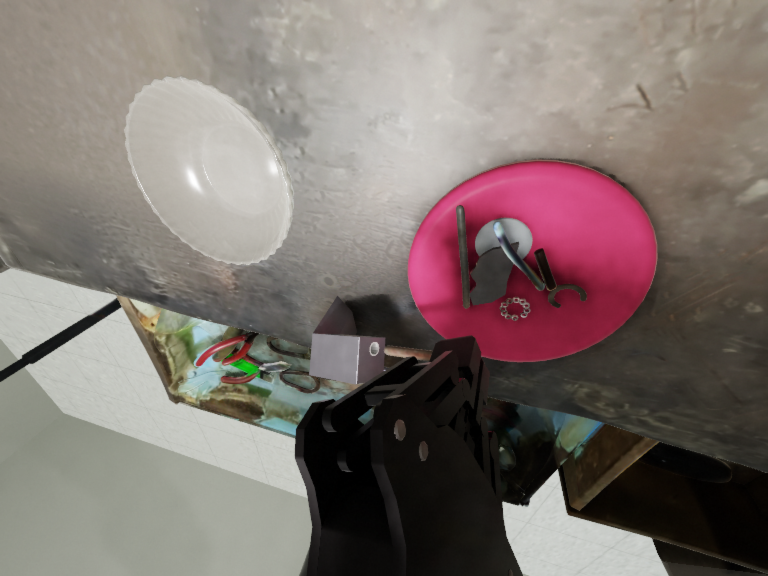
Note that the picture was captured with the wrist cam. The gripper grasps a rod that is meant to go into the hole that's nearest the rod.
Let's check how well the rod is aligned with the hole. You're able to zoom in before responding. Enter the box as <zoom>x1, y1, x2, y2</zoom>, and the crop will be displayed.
<zoom>340, 300, 440, 400</zoom>
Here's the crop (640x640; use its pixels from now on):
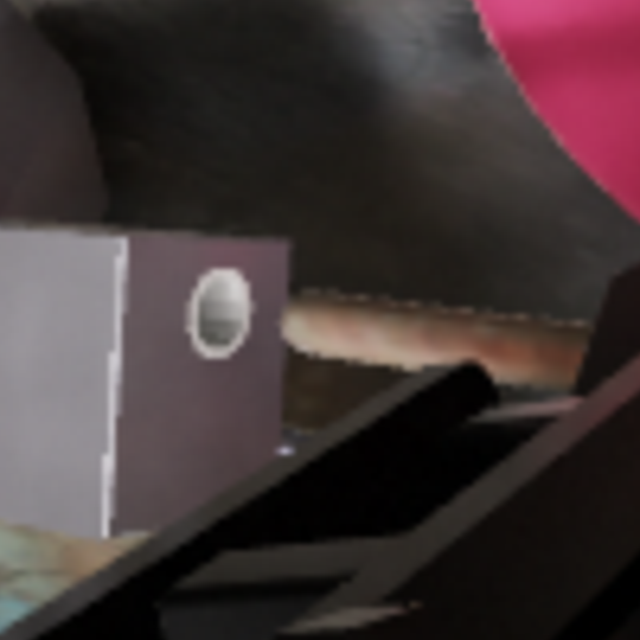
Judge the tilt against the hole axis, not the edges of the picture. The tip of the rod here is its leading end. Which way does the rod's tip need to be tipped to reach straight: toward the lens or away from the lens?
Toward the lens, by 8°.
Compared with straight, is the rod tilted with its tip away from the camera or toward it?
It's tilted with its tip away from the camera.
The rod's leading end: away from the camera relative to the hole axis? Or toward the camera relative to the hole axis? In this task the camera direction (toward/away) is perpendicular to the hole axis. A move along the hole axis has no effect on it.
Toward
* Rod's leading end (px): [289, 319]
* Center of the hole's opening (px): [220, 312]
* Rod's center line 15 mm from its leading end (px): [424, 336]
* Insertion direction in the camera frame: [-0.79, 0.04, 0.61]
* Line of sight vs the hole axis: 51°
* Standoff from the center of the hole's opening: 10.0 mm
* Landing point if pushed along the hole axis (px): [197, 309]
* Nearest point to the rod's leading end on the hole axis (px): [312, 322]
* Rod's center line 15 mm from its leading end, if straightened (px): [441, 334]
